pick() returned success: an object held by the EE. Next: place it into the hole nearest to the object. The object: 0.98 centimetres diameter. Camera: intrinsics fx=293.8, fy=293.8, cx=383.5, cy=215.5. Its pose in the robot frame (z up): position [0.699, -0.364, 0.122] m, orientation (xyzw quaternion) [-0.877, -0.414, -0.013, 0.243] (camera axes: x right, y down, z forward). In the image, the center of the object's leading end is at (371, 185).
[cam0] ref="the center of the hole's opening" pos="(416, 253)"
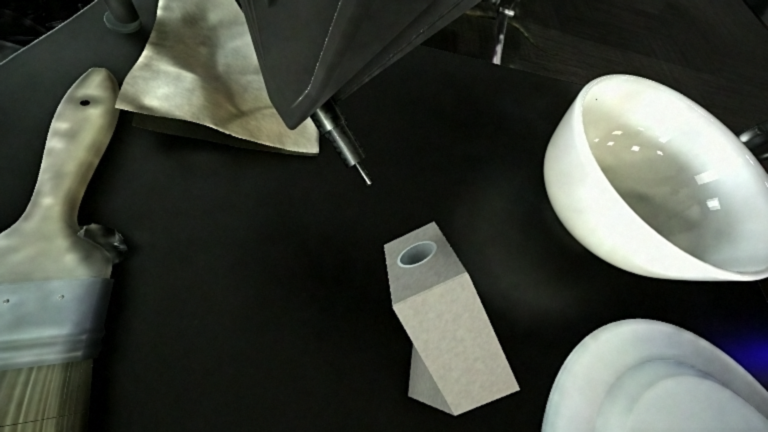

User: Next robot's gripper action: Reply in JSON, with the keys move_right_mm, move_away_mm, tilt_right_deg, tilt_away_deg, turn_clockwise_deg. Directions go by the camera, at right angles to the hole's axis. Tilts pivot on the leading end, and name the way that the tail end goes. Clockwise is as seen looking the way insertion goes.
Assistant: {"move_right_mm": 3.2, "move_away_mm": -8.3, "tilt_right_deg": 5, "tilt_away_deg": -4, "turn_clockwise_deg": 0}
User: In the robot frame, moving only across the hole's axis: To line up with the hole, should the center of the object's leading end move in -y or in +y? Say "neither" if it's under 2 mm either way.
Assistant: neither
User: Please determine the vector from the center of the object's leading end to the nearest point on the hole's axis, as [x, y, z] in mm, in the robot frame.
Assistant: [4.6, -1.2, 7.4]
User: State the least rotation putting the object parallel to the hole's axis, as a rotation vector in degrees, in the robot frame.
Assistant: [-1, 6, -2]
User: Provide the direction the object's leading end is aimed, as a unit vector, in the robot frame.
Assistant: [0.90, 0.04, -0.44]
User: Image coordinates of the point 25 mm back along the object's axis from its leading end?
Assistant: (329, 119)
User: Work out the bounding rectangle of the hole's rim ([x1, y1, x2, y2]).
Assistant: [400, 242, 433, 265]
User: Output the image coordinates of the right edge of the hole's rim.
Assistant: (433, 245)
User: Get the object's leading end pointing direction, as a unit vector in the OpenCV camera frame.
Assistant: [0.52, 0.82, 0.24]
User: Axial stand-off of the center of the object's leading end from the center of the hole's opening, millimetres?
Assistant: 26.5 mm
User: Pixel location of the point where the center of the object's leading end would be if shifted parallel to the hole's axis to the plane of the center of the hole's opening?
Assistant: (403, 248)
